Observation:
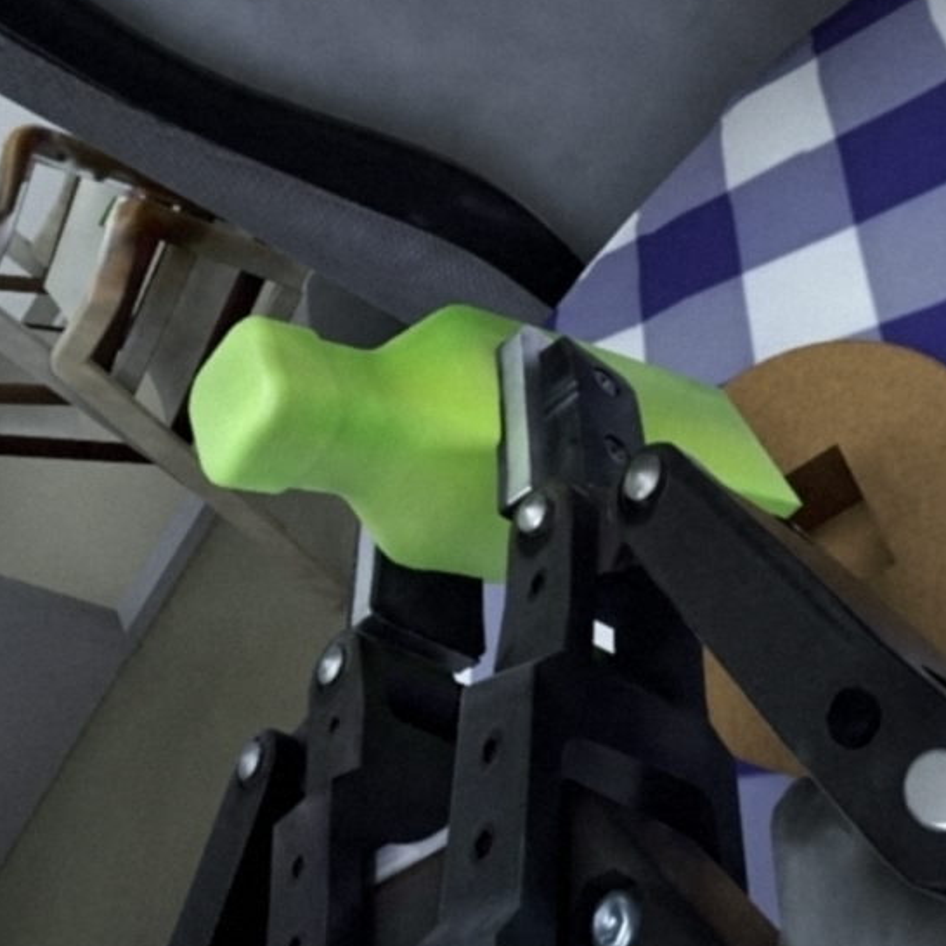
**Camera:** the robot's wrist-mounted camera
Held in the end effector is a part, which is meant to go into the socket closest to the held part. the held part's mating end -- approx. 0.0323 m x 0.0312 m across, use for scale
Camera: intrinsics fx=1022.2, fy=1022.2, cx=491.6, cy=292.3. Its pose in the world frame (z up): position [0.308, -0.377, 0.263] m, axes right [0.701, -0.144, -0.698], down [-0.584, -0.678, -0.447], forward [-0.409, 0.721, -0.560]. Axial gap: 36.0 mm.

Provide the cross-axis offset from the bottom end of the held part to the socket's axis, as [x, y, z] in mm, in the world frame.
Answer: [1.0, 1.8, 0.0]
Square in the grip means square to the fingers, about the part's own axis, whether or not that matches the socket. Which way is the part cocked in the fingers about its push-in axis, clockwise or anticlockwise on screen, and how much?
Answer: anticlockwise, 6.8°
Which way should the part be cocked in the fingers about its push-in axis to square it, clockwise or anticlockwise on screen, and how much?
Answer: clockwise, 6.8°
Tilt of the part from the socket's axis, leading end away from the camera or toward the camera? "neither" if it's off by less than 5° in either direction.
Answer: Away
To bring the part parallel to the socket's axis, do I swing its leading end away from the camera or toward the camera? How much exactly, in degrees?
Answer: Toward, 8.2°
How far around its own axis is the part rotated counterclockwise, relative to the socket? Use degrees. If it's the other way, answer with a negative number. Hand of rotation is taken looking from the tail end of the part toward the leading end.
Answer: 6.4
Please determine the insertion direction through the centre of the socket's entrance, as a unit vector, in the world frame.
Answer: [0.00, 0.00, -1.00]
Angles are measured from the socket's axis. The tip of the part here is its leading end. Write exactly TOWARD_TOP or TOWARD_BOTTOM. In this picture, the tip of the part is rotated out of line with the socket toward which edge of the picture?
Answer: TOWARD_TOP
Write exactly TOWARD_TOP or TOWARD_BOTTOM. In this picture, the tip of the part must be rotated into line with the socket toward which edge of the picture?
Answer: TOWARD_BOTTOM
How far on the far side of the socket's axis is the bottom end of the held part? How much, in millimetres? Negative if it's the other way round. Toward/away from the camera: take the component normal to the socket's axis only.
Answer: -0.9
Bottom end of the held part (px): (713, 493)
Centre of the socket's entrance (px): (803, 536)
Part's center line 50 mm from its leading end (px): (559, 464)
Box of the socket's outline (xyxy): [723, 442, 897, 634]
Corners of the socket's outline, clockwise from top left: (723, 513), (837, 442), (897, 563), (768, 634)
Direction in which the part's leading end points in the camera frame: [0.70, 0.24, 0.67]
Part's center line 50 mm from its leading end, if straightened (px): (559, 403)
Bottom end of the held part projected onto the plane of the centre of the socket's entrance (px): (802, 545)
